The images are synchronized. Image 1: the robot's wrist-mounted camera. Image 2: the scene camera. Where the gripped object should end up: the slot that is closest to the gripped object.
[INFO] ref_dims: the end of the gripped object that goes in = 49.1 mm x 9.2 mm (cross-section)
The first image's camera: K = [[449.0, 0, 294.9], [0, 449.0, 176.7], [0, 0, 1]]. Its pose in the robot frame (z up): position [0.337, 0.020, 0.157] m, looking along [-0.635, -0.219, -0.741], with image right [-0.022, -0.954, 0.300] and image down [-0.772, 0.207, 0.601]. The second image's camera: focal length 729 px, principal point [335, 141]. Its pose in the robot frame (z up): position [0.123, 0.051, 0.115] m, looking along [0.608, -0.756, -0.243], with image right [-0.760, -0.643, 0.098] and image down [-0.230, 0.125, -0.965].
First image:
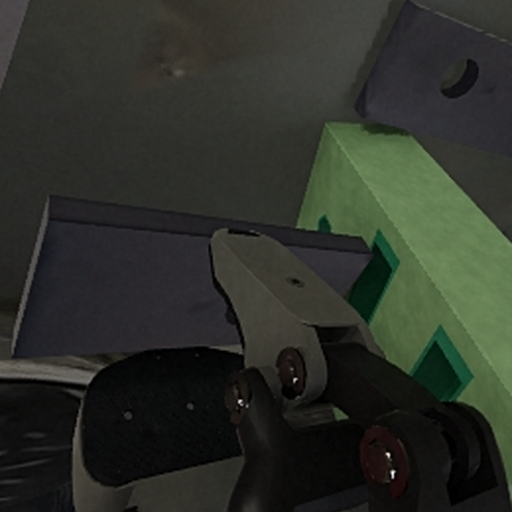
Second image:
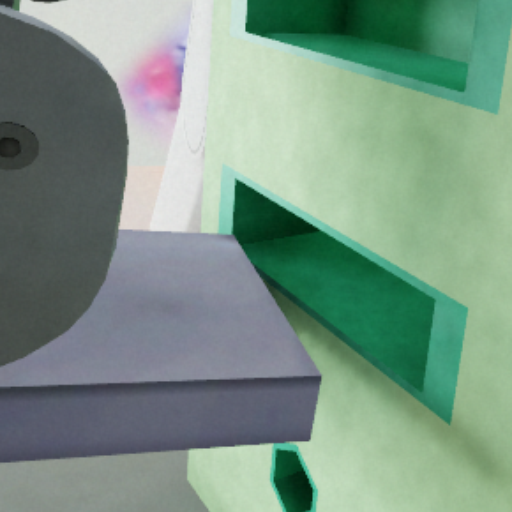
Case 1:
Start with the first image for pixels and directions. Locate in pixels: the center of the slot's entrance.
[361, 305]
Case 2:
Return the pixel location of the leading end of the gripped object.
[336, 290]
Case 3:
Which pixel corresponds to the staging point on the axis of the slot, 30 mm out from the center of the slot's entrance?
[287, 315]
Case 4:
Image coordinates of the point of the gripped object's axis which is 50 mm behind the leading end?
[217, 290]
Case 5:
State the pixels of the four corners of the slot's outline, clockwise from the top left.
[375, 241], [392, 270], [349, 361], [336, 332]
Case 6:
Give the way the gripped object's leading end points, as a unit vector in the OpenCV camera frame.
[0.82, 0.14, 0.56]
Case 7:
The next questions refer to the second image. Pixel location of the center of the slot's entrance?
[313, 267]
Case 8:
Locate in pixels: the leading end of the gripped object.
[264, 318]
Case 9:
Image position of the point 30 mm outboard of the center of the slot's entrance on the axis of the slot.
[128, 305]
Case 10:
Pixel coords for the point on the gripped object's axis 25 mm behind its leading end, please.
[95, 320]
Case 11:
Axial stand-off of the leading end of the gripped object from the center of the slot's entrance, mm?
7.9 mm
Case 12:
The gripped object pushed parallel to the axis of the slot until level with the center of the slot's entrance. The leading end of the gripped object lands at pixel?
[307, 308]
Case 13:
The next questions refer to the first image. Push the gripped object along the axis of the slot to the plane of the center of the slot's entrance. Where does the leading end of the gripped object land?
[354, 288]
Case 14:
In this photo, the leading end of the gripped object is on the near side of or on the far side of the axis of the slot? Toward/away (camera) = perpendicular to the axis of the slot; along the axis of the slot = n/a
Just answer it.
Far side
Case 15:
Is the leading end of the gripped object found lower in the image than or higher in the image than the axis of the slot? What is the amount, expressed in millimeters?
Higher, 6.3 mm
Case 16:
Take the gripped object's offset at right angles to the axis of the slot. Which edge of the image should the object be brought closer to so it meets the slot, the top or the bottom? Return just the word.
bottom
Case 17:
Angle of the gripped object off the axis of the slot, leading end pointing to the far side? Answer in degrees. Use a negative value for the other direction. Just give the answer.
15
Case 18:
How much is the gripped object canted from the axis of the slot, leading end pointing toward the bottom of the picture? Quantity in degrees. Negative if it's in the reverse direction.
5
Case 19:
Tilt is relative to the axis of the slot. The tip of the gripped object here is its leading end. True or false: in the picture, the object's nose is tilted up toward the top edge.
False
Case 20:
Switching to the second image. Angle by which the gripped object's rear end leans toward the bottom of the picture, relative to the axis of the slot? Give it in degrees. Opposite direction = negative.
-12
